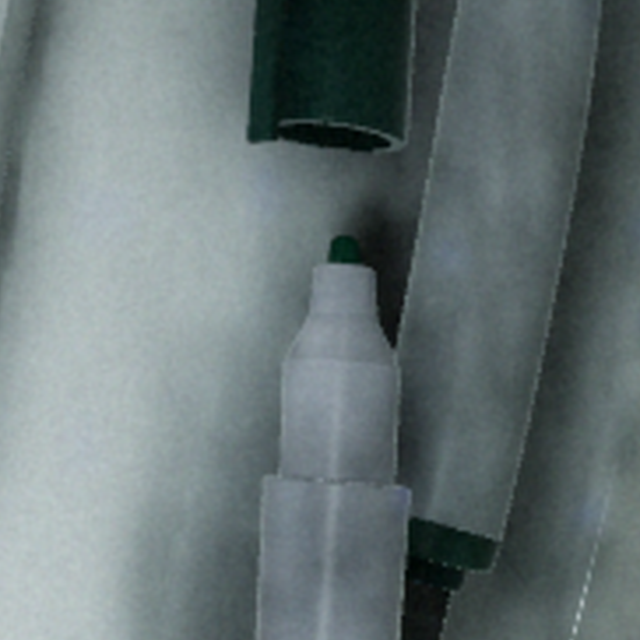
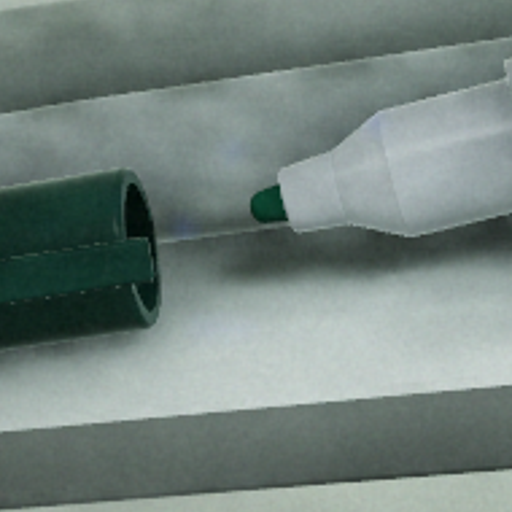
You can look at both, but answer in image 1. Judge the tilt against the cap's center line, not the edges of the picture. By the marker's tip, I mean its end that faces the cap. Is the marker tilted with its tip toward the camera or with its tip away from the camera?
It's tilted 4° with its tip away from the camera.

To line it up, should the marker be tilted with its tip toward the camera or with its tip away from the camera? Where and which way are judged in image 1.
Tilt it 4° with its tip toward the camera.

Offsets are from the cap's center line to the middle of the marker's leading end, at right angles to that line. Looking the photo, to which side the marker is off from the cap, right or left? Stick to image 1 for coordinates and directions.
Right

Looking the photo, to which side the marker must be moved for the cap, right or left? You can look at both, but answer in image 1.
Left

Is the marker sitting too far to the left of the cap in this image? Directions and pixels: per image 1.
No

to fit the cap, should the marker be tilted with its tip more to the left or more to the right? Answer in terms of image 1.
right
